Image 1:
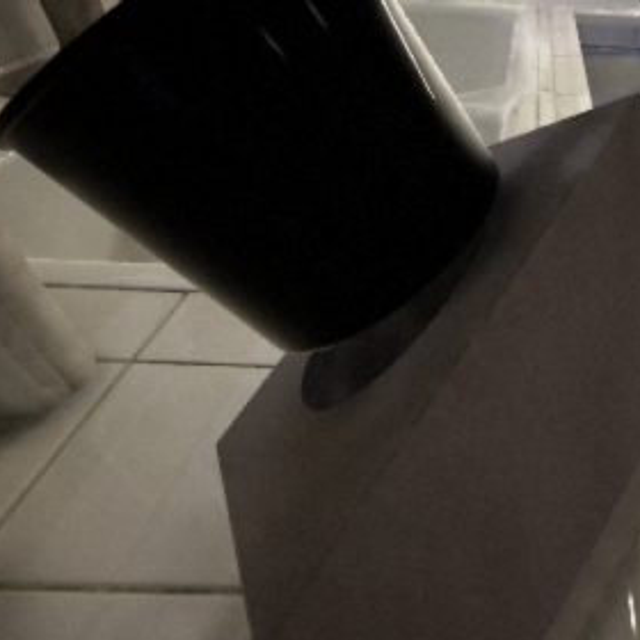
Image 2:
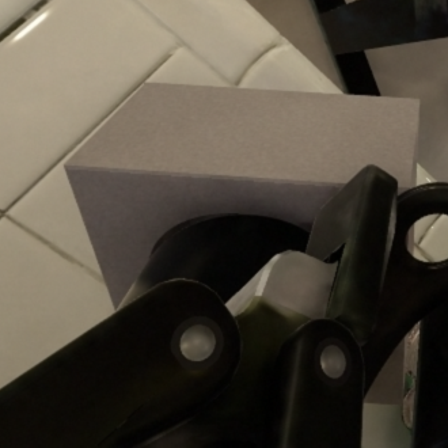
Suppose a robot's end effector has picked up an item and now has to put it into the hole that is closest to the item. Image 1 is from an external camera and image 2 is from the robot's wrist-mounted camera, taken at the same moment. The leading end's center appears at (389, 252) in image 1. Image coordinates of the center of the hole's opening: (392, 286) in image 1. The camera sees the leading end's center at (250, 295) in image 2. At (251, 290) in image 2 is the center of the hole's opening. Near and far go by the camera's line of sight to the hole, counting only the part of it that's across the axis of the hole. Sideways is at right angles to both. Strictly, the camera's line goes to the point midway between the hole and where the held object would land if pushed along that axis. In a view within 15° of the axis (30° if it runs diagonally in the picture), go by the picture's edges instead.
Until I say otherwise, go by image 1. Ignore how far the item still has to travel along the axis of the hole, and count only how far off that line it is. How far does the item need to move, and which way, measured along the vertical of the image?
6 mm toward the bottom
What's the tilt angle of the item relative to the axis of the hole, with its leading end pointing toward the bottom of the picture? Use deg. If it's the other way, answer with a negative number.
9.1
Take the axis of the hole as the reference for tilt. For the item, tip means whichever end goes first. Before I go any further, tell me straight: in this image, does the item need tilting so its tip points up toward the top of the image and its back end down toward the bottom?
Yes
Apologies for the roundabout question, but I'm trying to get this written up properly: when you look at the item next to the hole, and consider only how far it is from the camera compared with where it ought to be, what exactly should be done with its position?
Move it farther from the camera
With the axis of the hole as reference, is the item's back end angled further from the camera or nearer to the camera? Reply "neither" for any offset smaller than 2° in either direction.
Nearer
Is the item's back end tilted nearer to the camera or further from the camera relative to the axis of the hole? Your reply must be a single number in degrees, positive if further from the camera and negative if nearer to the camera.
-5.1
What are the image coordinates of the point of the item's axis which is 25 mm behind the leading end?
(317, 171)
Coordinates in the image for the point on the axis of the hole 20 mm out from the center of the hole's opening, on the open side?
(328, 236)
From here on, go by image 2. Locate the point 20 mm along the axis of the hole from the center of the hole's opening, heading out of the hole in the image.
(230, 342)
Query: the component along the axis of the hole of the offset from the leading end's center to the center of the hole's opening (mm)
7 mm
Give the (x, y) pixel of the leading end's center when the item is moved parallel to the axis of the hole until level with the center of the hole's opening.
(256, 279)
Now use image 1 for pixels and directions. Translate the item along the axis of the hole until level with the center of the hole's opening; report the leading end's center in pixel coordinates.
(409, 268)
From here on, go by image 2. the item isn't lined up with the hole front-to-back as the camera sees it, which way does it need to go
back, away from the camera
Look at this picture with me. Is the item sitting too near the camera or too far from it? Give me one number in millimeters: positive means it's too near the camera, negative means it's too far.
+7 mm
